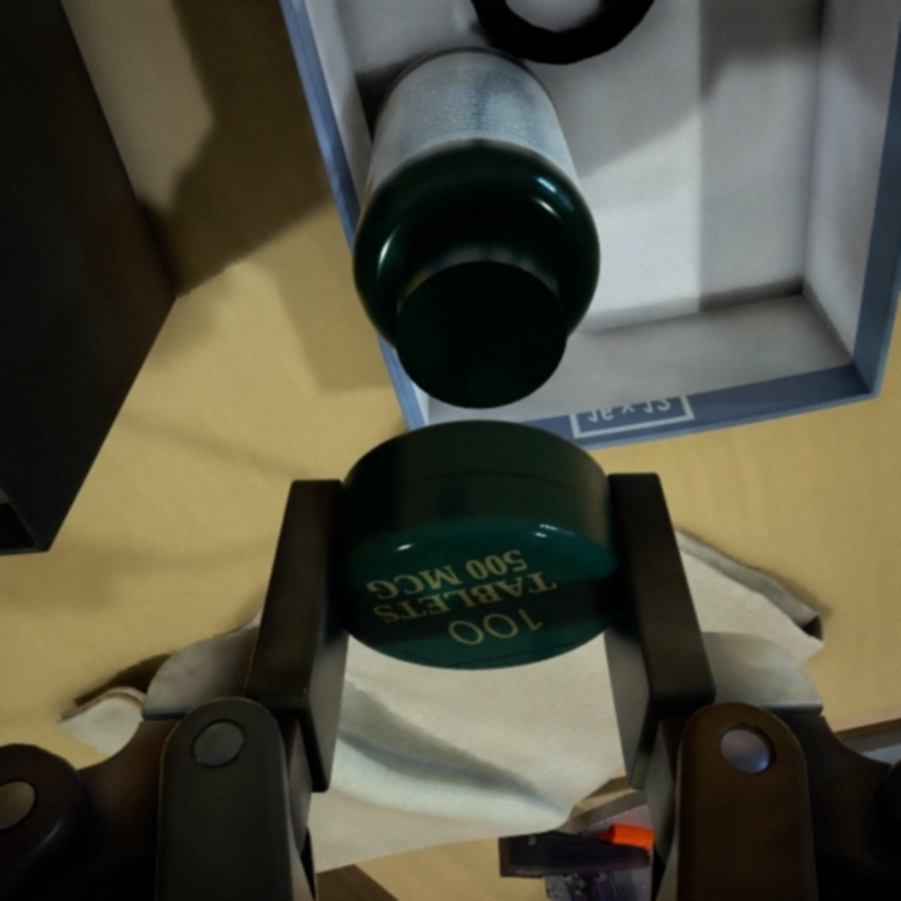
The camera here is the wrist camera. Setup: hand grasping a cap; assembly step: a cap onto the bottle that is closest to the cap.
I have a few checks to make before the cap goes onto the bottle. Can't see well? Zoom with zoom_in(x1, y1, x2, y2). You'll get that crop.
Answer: zoom_in(270, 140, 780, 650)
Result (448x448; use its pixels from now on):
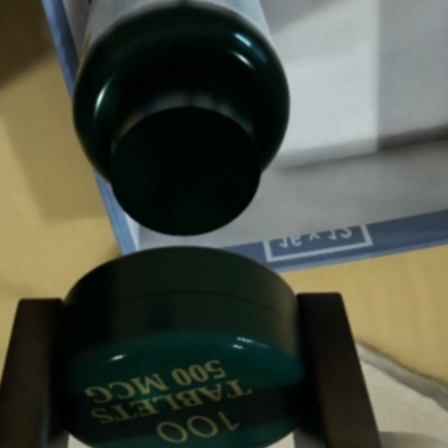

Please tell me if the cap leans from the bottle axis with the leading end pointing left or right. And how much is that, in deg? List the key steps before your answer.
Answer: Leading end at x=179, y=319
10 mm back along its center line: x=181, y=371
If it were straight, that would be at x=181, y=363
The difference has a component of 0.6 px left
At about 6.36 px/mm, that's 0.6 / 6.36 = 0.1 mm
Its rear end leans asin(0.1 / 10) = 1° that way, so its leading end points right
=> Right, 1°

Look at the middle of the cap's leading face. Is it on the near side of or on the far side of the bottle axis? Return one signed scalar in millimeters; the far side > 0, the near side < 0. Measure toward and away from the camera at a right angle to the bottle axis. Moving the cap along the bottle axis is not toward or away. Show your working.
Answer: Leading end at x=179, y=319, bottle at x=185, y=175
Gap along the axis ≈ 39.0 mm
Pushed straight on, it lands at x=173, y=192
Its miss has a component of 15.8 px to the far side
Scale that way ≈ 4.11 px/mm
Offset = 15.8 / 4.11 = 3.8 mm
=> 3.8

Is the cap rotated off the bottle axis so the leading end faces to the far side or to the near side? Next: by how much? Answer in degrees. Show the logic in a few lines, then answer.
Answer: Leading end at x=179, y=319
10 mm back along its center line: x=181, y=371
If it were straight, that would be at x=181, y=363
The difference has a component of 9.3 px to the far side
At about 4.39 px/mm, that's 9.3 / 4.39 = 2.1 mm
Its rear end leans asin(2.1 / 10) = 12° that way, so its leading end points to the near side
=> Near side, 12°
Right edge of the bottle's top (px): x=261, y=170
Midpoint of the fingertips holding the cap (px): x=180, y=332
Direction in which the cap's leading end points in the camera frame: [-0.01, -0.78, 0.62]
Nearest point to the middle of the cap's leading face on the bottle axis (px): x=194, y=301
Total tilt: 12°
